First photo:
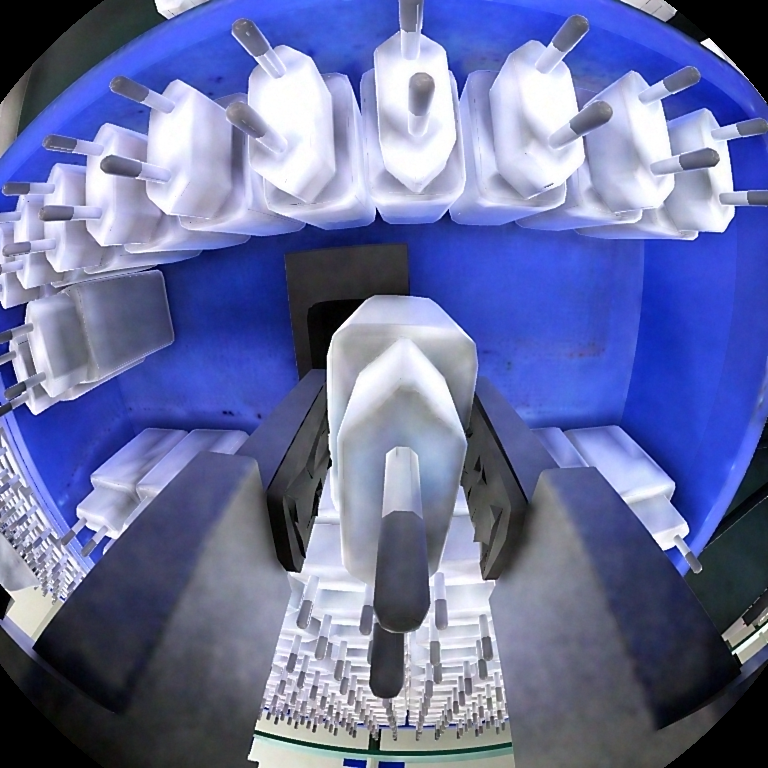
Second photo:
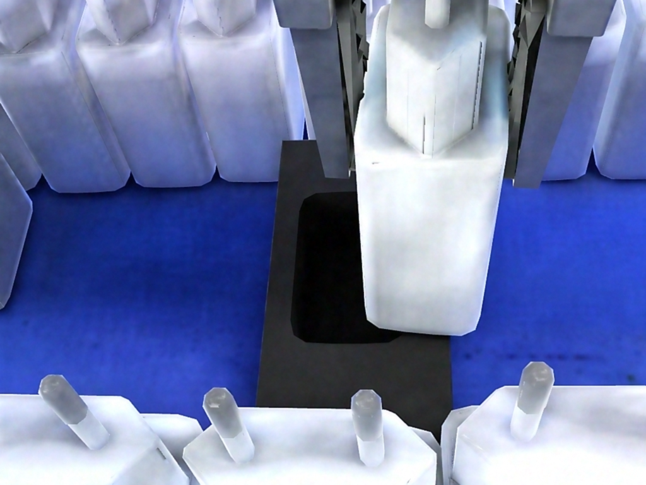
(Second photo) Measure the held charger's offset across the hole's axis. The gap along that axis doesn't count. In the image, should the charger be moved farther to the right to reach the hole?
No

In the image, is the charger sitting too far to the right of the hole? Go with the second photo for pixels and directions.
Yes

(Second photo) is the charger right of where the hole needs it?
yes

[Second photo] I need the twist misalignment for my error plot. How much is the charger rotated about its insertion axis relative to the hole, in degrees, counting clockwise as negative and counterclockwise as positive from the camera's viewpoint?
-6°

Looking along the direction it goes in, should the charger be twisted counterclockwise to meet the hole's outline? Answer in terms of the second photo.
Yes.

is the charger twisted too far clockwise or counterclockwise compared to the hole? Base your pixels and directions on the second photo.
clockwise
